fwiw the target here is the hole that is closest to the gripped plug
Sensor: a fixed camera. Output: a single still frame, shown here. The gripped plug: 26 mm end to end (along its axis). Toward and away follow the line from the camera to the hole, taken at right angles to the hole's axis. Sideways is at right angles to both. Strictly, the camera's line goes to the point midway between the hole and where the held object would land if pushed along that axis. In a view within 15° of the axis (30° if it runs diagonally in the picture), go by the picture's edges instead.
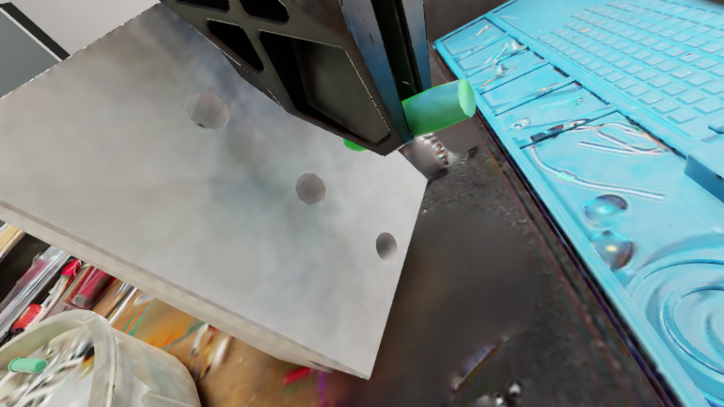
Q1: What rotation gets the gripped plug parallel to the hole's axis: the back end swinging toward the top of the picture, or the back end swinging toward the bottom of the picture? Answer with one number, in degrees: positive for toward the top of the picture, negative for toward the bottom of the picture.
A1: 10.0
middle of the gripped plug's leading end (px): (351, 139)
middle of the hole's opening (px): (311, 189)
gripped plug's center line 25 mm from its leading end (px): (457, 101)
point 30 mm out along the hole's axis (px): (384, 147)
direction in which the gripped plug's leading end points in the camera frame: [-0.69, 0.08, 0.72]
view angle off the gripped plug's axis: 44.5 degrees
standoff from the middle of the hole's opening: 23.0 mm
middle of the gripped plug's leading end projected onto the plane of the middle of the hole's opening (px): (302, 173)
